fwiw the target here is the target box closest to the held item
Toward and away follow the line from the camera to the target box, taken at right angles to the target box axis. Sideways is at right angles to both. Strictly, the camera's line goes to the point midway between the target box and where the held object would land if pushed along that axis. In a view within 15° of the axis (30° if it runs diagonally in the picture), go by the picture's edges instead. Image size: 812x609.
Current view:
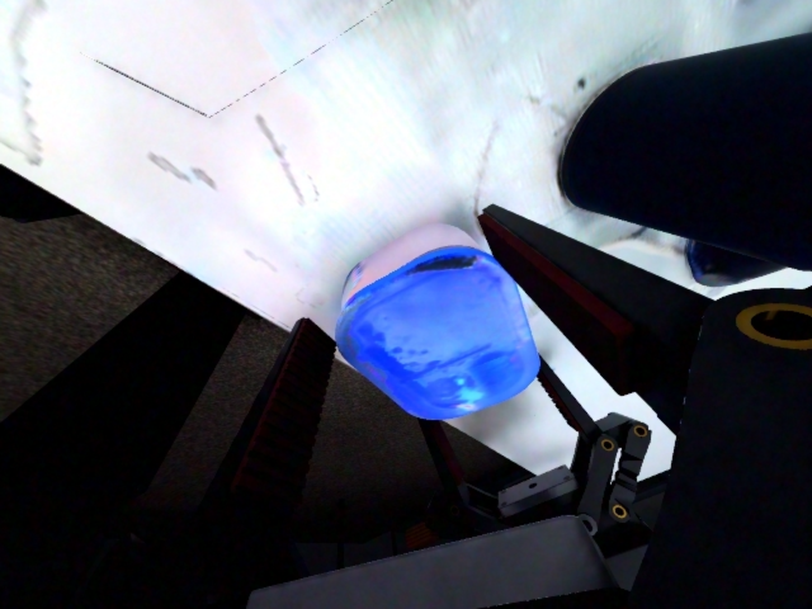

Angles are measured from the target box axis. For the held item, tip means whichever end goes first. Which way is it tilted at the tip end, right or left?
right

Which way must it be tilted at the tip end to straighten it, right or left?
left
